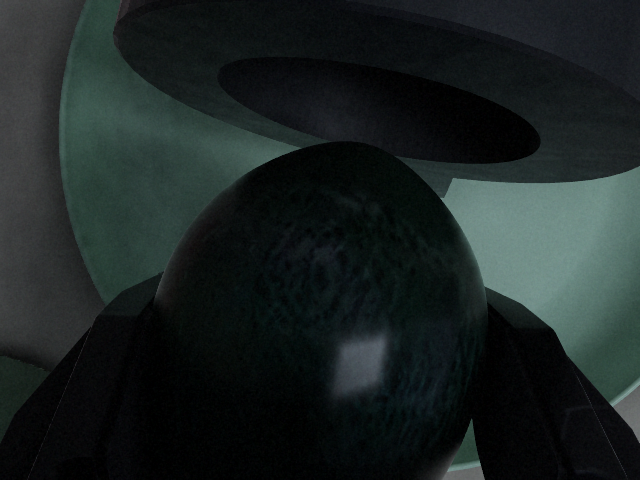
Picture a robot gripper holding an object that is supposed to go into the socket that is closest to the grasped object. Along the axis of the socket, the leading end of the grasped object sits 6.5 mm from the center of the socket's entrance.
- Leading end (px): [366, 143]
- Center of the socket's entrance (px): [375, 120]
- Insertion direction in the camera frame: [0.21, -0.98, 0.04]
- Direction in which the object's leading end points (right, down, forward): [0.24, -0.96, -0.15]
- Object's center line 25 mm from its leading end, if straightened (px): [334, 290]
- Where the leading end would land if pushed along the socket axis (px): [374, 106]
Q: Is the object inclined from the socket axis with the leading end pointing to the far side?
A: No
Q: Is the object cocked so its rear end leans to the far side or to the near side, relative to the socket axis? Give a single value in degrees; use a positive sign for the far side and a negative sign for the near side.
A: +11
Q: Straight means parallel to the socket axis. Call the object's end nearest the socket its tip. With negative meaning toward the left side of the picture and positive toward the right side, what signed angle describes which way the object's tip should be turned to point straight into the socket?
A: -2°
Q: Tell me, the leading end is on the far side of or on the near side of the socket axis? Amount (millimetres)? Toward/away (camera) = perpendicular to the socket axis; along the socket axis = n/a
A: 9.2 mm to the near side
